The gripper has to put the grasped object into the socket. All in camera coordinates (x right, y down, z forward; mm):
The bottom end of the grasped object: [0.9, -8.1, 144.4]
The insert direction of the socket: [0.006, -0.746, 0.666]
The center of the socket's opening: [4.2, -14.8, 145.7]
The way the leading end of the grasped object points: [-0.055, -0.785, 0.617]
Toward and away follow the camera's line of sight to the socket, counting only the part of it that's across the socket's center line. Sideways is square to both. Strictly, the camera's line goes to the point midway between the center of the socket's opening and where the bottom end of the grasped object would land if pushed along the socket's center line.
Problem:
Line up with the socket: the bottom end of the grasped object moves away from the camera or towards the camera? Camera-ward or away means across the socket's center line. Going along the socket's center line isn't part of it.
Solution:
Towards

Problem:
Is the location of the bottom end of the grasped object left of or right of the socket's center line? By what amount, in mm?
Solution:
3 mm left

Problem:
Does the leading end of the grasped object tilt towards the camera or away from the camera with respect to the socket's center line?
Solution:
Towards

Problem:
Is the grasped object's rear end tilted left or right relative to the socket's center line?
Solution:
Right
